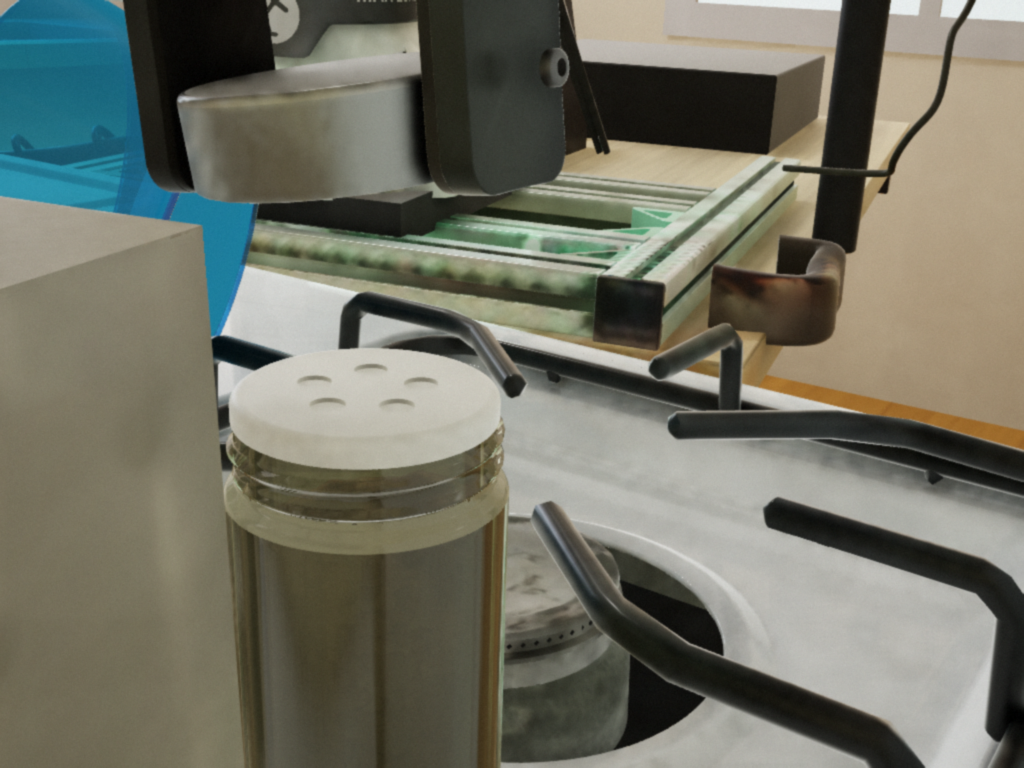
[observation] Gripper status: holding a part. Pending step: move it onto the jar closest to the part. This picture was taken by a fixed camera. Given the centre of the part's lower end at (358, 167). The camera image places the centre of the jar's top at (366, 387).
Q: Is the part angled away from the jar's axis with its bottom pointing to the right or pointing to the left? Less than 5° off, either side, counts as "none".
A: right
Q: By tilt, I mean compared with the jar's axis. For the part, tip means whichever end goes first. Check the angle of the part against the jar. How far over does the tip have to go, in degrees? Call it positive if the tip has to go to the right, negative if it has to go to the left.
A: -8.2°
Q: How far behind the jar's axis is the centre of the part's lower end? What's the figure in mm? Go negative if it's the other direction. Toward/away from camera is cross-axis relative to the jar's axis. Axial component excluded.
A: 2.3
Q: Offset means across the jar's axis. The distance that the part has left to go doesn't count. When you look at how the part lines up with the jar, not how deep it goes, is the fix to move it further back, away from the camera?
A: No
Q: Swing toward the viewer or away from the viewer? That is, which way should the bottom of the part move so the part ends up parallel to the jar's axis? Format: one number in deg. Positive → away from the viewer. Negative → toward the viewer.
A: 1.0
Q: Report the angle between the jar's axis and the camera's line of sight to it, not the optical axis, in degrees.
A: 69.7
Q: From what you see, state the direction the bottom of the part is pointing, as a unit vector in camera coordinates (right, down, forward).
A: [0.11, 0.93, 0.34]
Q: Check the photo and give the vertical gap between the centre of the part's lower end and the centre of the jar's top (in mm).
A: 31.8
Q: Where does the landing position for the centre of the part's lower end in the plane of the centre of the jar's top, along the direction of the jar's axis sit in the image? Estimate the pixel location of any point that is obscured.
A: (360, 382)
